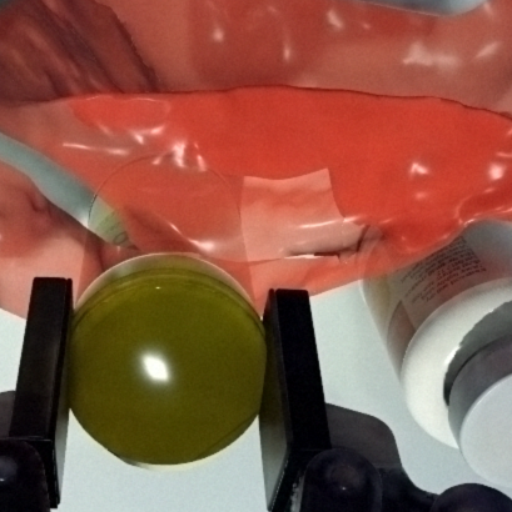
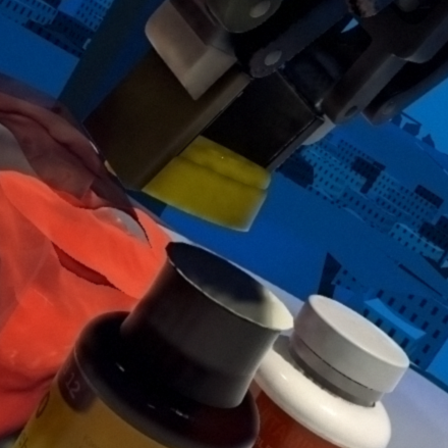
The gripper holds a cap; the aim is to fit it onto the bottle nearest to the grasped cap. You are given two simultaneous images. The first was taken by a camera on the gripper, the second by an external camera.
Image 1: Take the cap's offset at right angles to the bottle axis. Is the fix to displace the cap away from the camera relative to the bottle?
Yes

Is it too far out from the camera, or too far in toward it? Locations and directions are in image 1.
Too far in toward the camera, 24.0 mm.

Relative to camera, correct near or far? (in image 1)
Far

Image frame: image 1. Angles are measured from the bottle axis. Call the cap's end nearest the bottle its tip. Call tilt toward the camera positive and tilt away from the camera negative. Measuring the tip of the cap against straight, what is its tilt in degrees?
-8°

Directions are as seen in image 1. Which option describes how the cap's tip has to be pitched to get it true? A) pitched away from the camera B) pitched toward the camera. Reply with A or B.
B
